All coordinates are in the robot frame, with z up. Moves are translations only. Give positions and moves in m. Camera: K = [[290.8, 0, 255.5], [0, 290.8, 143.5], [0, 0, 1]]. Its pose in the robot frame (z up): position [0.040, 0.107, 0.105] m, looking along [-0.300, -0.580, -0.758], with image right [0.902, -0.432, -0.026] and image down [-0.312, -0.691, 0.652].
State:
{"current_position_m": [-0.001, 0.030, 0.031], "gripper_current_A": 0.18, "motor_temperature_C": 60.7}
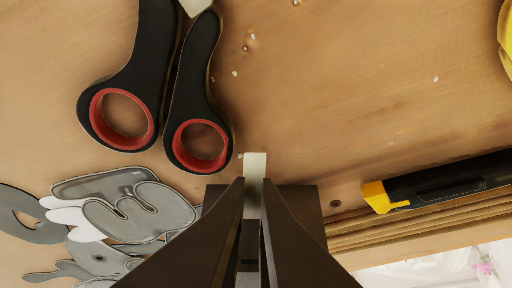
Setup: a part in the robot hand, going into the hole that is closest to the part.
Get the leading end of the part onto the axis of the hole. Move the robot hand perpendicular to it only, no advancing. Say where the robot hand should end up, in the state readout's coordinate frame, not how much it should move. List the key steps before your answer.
Now at [-0.001, 0.030, 0.031]
Move by [0.000, 0.000, 0.008]
x: -0.001 + 0.000 = -0.001
y: 0.030 + 0.000 = 0.030
z: 0.031 + 0.008 = 0.039
Final answer: [-0.001, 0.030, 0.039]
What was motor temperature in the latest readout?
60.7 C
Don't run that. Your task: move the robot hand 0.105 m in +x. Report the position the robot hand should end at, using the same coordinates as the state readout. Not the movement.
[0.104, 0.030, 0.031]
